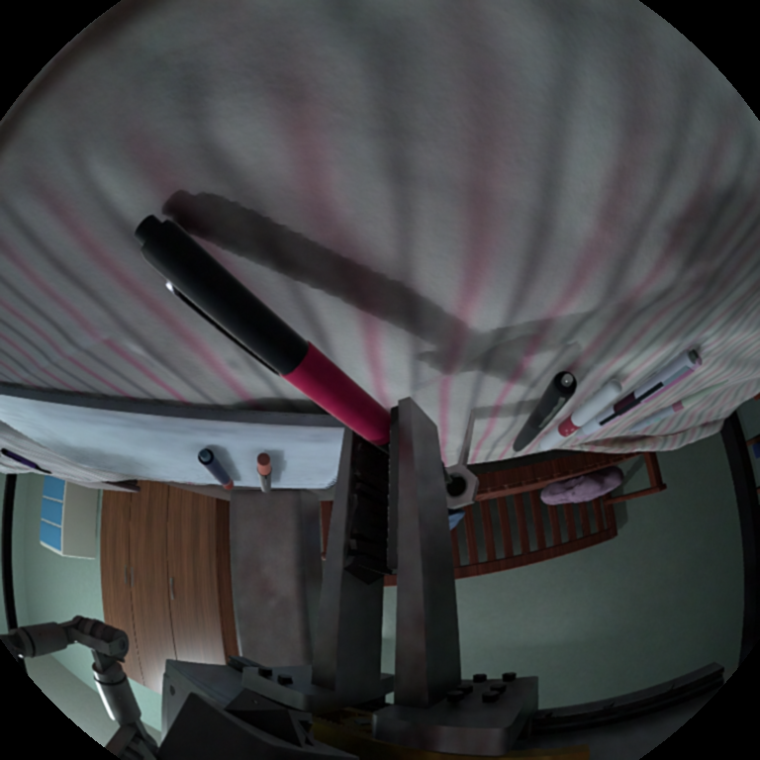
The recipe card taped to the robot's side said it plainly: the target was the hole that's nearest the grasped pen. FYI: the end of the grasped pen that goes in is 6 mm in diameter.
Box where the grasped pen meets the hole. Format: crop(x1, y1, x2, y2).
crop(400, 450, 500, 550)
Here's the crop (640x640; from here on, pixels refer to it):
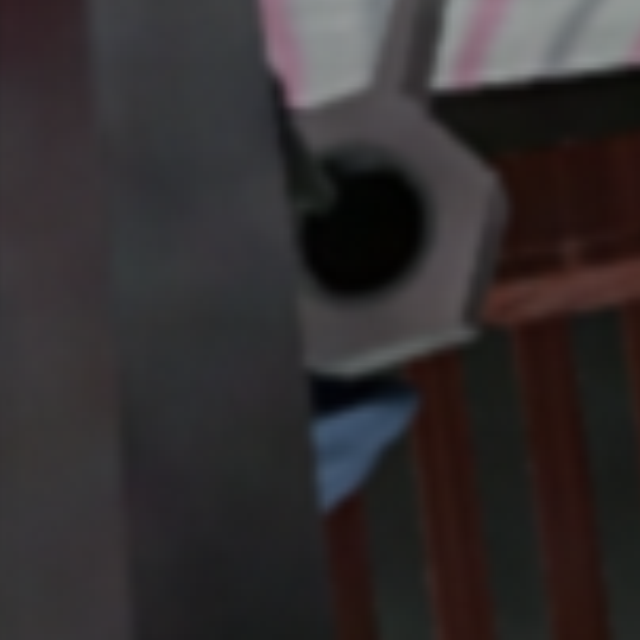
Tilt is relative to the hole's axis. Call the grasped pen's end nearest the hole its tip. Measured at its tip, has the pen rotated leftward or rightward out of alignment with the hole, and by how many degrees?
Rightward, 14.7°
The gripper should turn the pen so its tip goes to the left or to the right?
So the tip goes to the left.
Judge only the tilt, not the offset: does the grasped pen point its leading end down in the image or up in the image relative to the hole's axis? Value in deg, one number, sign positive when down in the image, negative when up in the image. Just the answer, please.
12.8
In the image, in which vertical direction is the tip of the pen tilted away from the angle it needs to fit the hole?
Down
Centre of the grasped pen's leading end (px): [322, 198]
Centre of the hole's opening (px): [352, 225]
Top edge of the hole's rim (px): [348, 153]
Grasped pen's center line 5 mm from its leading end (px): [293, 176]
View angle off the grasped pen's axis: 29.3 degrees
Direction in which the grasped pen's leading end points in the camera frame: [0.56, 0.54, 0.63]
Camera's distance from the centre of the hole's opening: 15.8 cm
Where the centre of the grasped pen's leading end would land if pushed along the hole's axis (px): [352, 221]
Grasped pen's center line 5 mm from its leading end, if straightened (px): [312, 191]
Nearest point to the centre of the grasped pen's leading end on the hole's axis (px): [322, 202]
